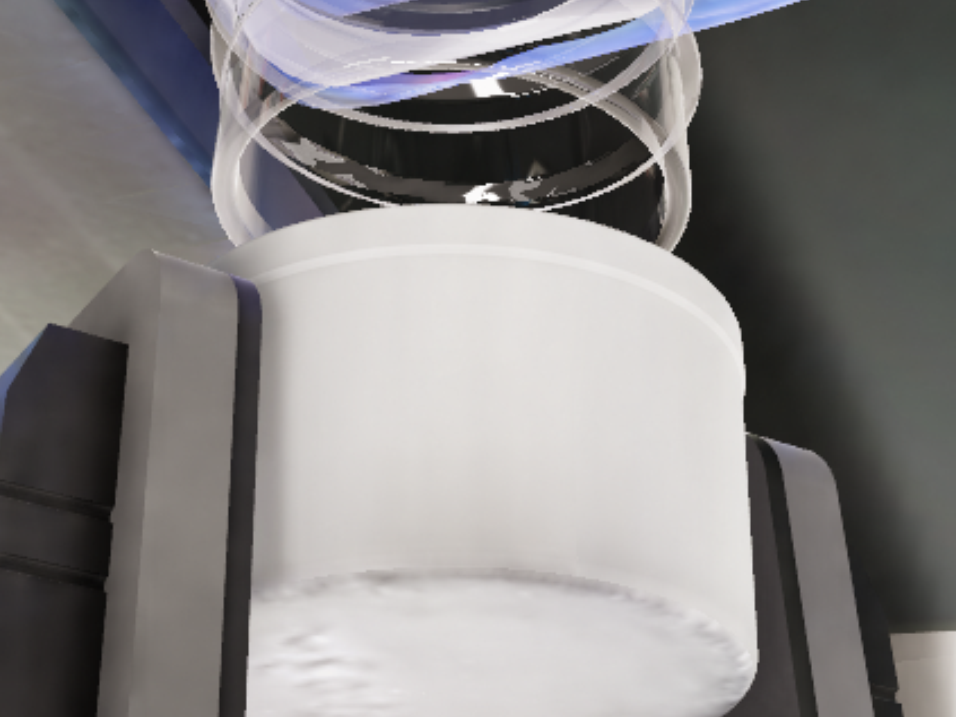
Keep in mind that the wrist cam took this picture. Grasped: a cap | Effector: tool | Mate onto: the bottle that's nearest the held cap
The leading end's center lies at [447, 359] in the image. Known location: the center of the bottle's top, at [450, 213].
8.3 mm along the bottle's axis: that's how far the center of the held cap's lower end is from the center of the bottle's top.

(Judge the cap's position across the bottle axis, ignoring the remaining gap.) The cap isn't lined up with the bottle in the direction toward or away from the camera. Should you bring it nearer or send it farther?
Nearer
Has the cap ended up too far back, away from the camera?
Yes
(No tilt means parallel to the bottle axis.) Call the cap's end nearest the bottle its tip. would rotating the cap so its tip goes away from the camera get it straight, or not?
yes
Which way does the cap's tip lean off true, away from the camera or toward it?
Toward
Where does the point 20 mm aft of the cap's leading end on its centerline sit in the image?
[446, 637]
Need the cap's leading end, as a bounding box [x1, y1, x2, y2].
[152, 202, 741, 482]
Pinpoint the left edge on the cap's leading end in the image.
[154, 358]
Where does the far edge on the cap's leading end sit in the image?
[447, 483]
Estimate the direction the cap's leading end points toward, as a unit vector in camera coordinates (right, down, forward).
[-0.01, -0.82, 0.57]
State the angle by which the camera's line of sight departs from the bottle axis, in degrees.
56°
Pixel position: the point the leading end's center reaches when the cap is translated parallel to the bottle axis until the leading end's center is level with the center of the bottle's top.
[448, 259]
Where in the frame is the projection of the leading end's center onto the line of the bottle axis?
[450, 314]
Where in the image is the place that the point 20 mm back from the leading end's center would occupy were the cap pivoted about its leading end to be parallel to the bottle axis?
[446, 633]
